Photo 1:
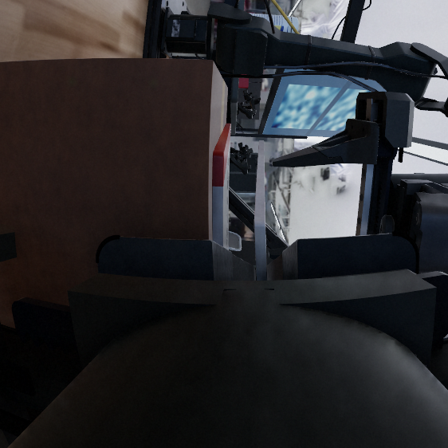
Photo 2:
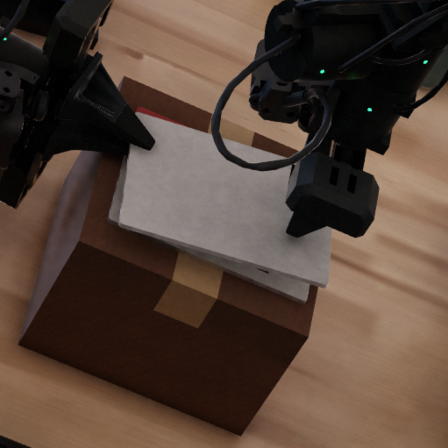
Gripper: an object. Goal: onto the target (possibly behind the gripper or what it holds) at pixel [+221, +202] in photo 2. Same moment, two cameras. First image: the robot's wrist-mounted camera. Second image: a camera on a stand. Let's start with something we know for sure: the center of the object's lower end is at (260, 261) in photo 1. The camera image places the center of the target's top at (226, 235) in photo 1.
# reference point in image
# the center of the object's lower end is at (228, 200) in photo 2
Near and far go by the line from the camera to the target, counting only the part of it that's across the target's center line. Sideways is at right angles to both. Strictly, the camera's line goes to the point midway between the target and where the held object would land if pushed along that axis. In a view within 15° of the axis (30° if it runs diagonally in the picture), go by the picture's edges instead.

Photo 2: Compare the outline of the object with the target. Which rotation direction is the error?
Counterclockwise
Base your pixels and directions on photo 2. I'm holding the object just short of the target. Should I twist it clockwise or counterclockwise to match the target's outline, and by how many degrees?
Clockwise, 4 degrees.
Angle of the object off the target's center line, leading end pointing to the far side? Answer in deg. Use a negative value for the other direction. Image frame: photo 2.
-2
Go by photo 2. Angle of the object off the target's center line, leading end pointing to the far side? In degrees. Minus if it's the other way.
-2
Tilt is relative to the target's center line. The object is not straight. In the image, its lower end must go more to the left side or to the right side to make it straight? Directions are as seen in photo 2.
left
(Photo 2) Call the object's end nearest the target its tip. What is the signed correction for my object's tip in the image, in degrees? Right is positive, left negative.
-5°
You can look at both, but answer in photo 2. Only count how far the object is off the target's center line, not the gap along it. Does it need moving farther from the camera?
Yes.
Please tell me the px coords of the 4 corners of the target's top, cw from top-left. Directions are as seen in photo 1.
(230, 122), (230, 408), (228, 266), (224, 151)
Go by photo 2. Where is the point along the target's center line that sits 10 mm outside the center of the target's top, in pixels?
(226, 194)
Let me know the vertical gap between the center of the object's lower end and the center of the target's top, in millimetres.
20.8
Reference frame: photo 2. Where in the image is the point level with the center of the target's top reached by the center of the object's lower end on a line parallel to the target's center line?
(217, 218)
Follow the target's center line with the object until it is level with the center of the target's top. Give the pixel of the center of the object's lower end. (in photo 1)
(227, 260)
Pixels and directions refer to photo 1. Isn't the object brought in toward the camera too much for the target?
No
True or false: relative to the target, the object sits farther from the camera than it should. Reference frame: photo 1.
True
